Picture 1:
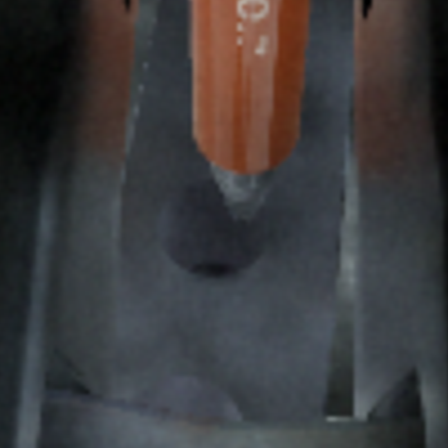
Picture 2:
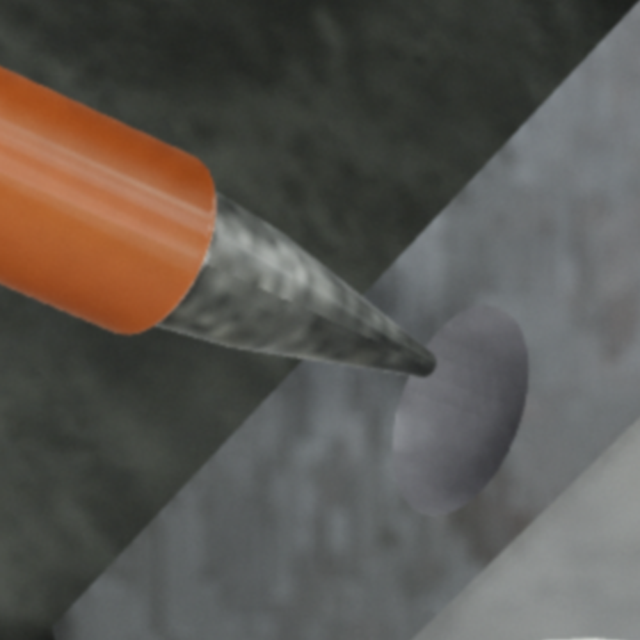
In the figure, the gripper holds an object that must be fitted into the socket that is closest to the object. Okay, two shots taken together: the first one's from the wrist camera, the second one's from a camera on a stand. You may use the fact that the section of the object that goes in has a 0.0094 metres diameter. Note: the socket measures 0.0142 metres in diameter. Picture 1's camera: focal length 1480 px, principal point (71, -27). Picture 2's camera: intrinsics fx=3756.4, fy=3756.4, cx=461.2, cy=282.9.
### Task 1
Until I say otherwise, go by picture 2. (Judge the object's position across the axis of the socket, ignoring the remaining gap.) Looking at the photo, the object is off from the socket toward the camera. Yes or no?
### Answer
No
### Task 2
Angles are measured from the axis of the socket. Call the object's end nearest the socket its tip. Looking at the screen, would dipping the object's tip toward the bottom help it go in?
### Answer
No
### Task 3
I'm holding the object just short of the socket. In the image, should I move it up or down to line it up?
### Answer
down
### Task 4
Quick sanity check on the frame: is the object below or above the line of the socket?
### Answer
Above
